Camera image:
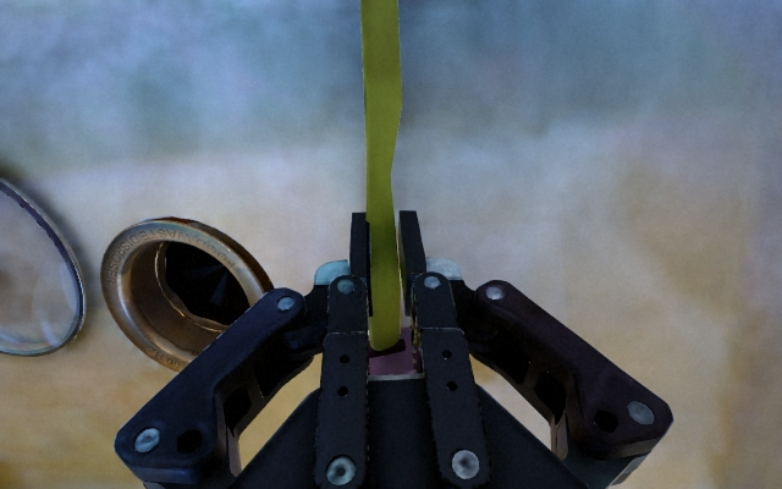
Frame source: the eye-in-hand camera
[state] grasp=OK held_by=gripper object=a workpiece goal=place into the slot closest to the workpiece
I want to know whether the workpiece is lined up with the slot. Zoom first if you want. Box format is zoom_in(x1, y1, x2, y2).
zoom_in(310, 240, 470, 400)
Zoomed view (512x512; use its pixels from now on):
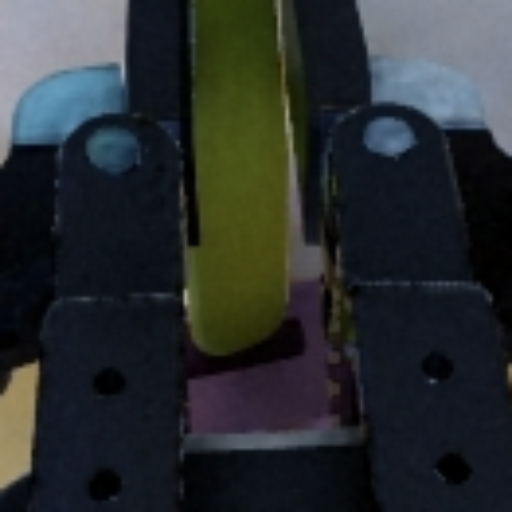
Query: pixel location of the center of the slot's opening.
[239, 348]
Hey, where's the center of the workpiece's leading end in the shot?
[240, 345]
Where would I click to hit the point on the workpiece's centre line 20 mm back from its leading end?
[236, 226]
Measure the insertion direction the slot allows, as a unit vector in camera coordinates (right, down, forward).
[0.10, 0.71, 0.70]
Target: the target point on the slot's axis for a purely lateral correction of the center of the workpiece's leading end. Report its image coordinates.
[238, 345]
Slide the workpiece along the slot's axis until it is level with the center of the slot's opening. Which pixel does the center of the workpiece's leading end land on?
[240, 349]
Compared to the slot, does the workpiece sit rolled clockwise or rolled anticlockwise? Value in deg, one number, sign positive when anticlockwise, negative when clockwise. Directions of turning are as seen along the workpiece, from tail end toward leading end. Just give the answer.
+20
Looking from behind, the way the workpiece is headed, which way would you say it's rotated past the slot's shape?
Counterclockwise.
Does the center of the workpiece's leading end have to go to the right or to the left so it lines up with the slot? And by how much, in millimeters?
0 mm
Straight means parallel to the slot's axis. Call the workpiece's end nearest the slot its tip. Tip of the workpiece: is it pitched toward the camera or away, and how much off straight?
Toward, 18°
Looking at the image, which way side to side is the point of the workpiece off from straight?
Left
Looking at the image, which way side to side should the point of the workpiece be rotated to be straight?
Right
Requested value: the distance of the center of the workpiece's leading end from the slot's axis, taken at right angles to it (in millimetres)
0 mm
